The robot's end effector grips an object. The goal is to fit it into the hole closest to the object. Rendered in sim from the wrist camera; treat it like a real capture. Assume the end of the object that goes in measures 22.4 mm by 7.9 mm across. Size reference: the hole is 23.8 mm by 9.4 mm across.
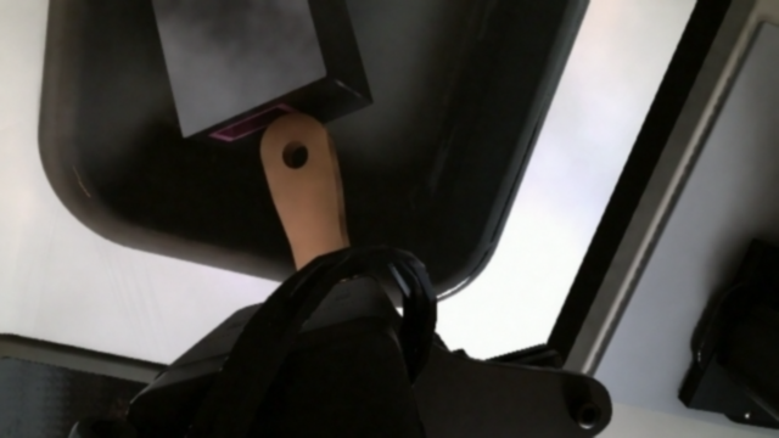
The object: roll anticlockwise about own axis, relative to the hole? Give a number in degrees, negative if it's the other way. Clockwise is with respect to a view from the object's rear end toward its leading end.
-10
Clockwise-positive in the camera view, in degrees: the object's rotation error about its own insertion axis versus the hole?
10°
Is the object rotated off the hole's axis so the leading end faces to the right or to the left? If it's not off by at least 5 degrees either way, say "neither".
neither
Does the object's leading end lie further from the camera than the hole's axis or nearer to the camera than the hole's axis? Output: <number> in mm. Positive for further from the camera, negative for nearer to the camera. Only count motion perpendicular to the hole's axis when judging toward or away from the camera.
-2
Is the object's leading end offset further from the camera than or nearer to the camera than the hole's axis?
nearer
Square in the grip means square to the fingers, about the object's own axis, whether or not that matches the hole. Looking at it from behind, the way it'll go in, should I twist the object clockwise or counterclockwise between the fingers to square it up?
clockwise
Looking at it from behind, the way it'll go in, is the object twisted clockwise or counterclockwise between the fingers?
counterclockwise
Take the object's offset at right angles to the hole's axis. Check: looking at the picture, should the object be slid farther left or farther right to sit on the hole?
Farther left
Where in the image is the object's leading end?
[289, 117]
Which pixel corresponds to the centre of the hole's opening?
[254, 123]
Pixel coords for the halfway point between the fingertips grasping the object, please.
[353, 370]
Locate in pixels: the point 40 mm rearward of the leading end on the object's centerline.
[319, 237]
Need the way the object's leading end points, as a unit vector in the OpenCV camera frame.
[-0.26, -0.96, 0.13]
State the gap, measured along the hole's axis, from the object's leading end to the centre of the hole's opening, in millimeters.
1 mm
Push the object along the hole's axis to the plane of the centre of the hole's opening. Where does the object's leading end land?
[288, 113]
